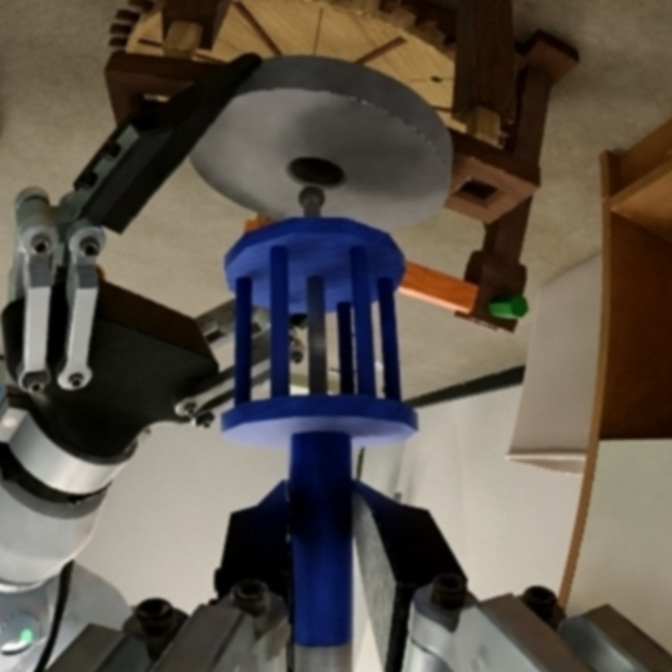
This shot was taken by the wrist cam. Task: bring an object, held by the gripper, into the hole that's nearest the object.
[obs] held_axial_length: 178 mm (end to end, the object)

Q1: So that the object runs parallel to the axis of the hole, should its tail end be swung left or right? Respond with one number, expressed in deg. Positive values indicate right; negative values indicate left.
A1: -11

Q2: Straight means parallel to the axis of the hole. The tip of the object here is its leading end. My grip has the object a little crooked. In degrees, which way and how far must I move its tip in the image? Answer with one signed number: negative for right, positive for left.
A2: -11°

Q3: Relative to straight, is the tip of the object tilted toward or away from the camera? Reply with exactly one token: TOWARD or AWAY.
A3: AWAY

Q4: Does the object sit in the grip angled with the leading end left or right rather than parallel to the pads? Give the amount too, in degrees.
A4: 0°

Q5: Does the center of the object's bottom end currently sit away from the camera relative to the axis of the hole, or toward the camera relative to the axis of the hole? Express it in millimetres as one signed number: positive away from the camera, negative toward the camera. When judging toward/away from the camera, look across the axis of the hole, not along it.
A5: 0

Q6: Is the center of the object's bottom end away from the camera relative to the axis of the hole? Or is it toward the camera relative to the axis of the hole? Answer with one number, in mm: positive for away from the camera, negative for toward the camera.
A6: 0

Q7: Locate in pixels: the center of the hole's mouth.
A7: x=316, y=173

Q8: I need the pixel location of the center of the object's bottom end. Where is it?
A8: x=311, y=188

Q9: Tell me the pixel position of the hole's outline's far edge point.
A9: x=313, y=187

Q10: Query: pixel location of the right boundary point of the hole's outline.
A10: x=344, y=179

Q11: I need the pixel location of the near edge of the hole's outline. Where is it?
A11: x=319, y=158

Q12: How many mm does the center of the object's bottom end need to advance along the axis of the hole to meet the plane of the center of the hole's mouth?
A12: 5 mm

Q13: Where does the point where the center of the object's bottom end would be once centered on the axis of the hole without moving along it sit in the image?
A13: x=312, y=188

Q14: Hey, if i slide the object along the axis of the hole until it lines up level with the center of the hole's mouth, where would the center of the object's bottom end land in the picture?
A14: x=314, y=173
